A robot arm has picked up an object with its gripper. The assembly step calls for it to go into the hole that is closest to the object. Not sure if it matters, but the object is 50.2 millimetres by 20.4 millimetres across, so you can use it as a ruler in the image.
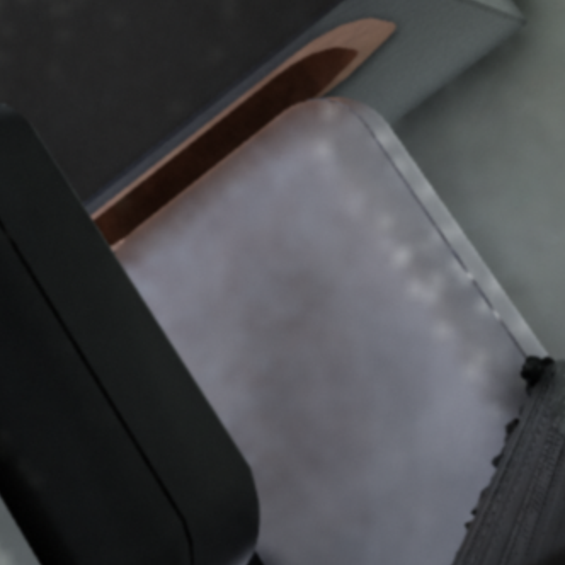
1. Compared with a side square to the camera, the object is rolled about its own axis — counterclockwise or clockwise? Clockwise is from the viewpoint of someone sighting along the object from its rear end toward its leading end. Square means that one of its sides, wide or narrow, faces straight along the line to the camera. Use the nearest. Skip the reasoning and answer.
counterclockwise
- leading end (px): [216, 170]
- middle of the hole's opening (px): [208, 155]
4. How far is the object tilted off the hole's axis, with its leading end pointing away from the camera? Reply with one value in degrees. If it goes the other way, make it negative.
-0.3
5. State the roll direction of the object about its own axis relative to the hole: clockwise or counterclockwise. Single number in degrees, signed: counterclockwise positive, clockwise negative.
2.7
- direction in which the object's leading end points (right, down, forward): [-0.52, -0.81, 0.29]
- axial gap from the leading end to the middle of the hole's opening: 0.9 mm
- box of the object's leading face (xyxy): [111, 89, 328, 245]
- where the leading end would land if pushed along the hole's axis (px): [213, 165]
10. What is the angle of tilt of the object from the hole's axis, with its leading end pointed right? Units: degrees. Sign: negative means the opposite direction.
0.0
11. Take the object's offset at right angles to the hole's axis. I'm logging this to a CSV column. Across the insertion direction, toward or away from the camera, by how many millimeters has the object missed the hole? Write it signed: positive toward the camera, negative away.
-7.1
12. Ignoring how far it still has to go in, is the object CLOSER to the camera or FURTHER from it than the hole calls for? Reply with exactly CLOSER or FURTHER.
FURTHER
